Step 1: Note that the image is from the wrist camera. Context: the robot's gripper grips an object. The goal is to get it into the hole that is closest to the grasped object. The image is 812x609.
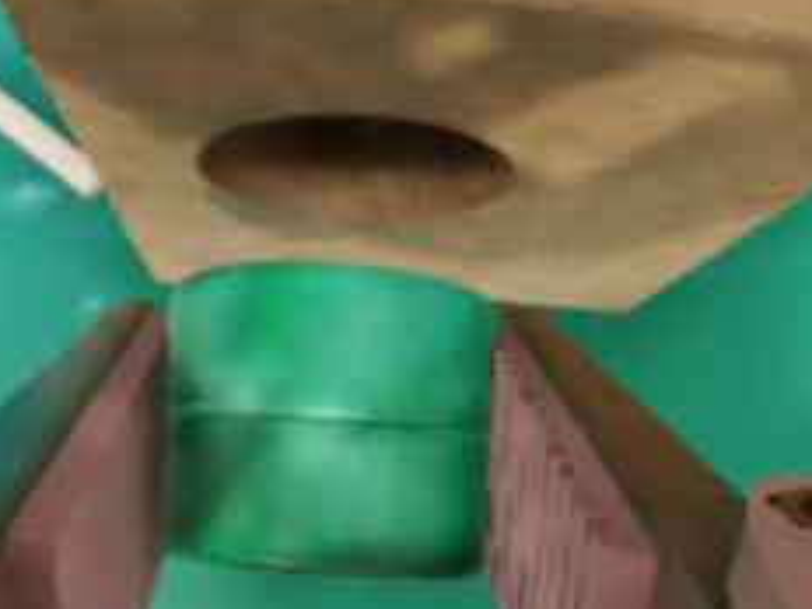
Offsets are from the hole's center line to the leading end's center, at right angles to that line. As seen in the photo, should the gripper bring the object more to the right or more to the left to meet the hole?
It should bring it more to the right.
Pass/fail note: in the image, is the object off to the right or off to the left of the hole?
Off to the left
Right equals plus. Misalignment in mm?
-1.5 mm
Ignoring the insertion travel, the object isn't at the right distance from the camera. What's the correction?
Move it farther from the camera.
